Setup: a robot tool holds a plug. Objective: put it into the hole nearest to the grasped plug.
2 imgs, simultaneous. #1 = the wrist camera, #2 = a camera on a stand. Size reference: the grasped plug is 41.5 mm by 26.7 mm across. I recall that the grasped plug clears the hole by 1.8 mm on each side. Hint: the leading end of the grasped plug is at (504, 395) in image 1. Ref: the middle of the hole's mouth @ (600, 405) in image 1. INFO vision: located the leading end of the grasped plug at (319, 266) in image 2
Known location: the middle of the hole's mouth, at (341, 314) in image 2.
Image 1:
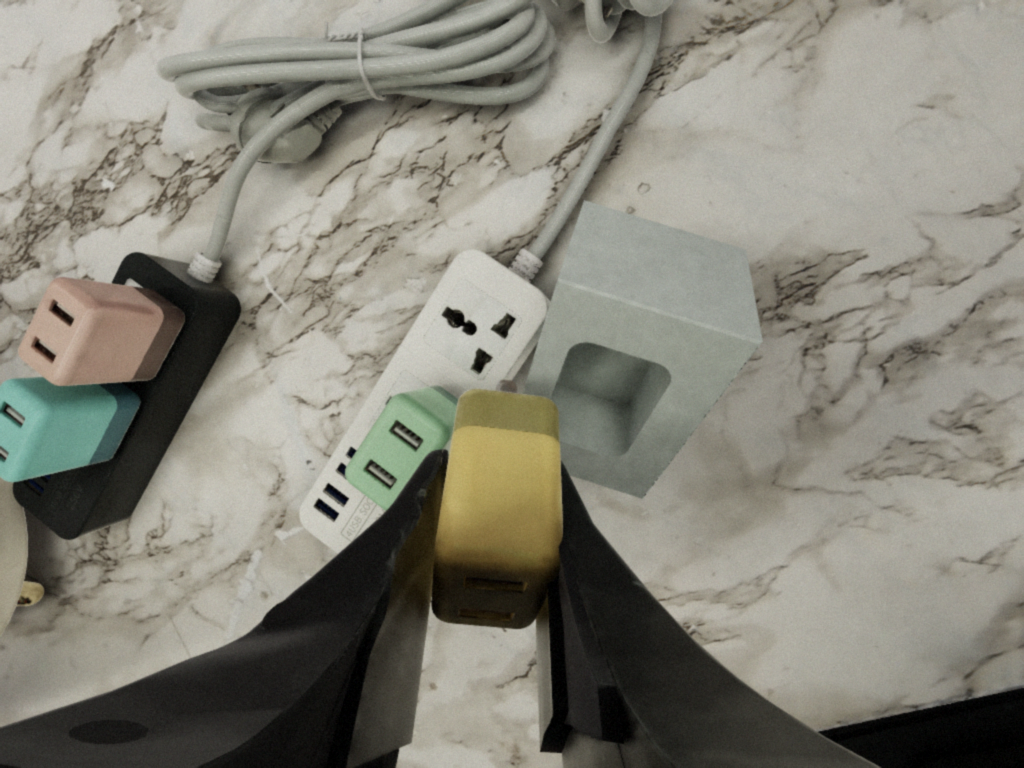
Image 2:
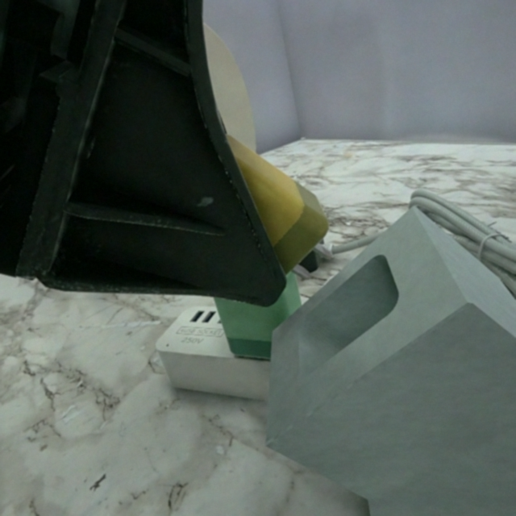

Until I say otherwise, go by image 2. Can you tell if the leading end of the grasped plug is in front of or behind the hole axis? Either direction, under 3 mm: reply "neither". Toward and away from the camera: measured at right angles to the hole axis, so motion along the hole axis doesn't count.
Behind

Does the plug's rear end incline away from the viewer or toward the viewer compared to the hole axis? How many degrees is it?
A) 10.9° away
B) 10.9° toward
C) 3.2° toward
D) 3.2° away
B

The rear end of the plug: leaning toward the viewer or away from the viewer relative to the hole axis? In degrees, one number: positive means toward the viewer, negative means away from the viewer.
10.9

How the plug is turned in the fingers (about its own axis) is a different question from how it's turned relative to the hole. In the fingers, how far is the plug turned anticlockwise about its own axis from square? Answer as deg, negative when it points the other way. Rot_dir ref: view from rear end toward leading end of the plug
-5.9

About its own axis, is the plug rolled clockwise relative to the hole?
No

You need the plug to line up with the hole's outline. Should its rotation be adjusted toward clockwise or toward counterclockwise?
It should be adjusted toward clockwise.

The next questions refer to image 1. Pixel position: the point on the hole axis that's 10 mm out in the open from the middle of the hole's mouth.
(596, 429)

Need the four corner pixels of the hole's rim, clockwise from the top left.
(573, 337), (678, 370), (621, 460), (537, 433)

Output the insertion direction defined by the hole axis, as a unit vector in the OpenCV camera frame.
[0.24, -0.68, 0.69]

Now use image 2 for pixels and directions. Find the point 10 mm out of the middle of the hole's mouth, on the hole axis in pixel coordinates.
(320, 299)

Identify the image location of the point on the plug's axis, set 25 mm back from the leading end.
(272, 238)

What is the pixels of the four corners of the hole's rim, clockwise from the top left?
(298, 322), (382, 248), (403, 303), (299, 382)

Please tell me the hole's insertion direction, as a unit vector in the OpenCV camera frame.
[0.79, 0.54, 0.28]

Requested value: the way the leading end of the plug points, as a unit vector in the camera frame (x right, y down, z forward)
[0.78, 0.43, 0.45]

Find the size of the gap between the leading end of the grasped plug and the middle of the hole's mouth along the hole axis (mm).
4.9 mm

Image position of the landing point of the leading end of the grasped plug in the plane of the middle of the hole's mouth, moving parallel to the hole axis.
(328, 272)

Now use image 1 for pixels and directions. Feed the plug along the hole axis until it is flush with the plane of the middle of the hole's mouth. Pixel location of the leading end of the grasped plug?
(508, 384)
